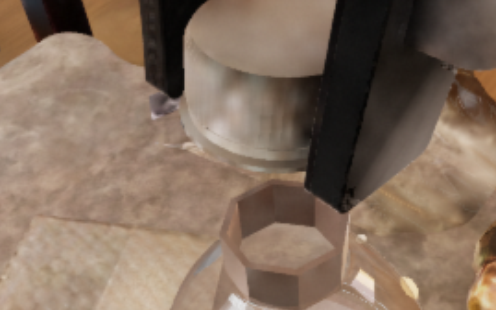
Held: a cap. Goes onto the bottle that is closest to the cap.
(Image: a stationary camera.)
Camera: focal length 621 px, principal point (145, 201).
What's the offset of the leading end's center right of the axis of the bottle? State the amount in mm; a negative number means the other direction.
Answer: -0.6

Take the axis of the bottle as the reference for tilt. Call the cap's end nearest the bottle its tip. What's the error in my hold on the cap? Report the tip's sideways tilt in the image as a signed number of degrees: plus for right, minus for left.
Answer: -8°

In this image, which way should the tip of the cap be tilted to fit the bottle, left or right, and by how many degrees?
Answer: Right, 8 degrees

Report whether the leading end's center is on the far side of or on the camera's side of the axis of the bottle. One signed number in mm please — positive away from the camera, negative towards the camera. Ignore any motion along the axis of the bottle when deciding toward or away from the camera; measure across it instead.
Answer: 2.8

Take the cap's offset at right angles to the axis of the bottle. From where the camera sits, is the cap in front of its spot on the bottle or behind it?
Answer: behind

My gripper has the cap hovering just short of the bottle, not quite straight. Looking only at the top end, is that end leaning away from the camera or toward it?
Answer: Away from the camera.

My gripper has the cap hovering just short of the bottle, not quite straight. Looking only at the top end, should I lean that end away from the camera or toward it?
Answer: Toward the camera.

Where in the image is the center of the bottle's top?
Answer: (283, 223)

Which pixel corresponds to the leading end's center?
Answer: (272, 111)

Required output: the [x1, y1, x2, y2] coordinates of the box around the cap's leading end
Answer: [179, 59, 370, 174]

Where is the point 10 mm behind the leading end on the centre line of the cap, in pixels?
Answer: (278, 58)

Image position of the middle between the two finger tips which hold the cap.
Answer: (275, 119)

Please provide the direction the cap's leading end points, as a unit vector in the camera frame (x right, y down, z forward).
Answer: [0.06, 0.70, 0.71]

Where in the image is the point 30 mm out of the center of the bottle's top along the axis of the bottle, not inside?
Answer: (275, 97)

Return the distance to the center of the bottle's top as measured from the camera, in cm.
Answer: 12.0 cm

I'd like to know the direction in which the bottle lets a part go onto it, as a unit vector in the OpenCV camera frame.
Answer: [0.20, 0.68, 0.71]

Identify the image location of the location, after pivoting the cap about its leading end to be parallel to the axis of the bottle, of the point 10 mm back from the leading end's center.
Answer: (269, 59)

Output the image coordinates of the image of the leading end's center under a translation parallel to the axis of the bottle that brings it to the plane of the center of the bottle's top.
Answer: (279, 213)
